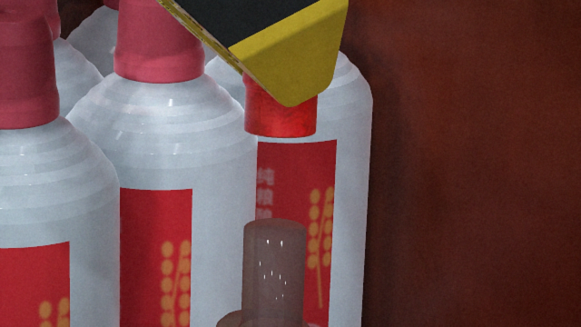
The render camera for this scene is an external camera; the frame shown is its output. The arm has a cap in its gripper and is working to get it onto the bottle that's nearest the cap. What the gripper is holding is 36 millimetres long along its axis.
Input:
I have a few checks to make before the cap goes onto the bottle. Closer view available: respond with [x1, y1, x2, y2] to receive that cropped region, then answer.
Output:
[170, 60, 410, 300]
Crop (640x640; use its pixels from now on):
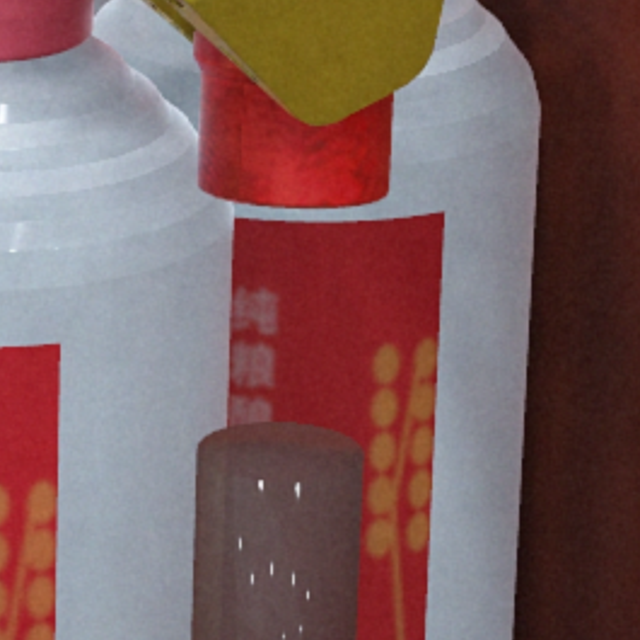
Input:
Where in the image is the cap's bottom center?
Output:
[292, 193]
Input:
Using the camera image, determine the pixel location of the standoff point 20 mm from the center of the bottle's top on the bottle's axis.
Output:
[286, 278]
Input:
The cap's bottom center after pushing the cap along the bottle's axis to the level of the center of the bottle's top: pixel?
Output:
[283, 450]
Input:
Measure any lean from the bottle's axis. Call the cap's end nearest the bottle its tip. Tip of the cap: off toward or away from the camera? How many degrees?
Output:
Toward, 8°
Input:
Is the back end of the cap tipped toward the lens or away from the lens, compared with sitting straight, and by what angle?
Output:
Away from the lens, 8°
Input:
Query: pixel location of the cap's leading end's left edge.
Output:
[196, 189]
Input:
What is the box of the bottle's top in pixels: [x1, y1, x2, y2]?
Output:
[197, 421, 363, 482]
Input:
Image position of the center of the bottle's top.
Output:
[280, 451]
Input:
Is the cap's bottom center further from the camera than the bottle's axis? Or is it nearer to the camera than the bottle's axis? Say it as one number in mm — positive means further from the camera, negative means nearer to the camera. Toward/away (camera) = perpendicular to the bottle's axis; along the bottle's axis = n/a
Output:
0
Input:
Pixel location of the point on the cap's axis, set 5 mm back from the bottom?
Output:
[294, 147]
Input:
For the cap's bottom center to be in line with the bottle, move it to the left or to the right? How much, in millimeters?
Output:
0 mm
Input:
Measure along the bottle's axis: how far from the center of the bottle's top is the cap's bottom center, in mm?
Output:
30 mm
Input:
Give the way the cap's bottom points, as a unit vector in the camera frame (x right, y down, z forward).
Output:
[-0.04, 0.98, 0.19]
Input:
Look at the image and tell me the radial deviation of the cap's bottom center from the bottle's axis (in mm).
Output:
0 mm
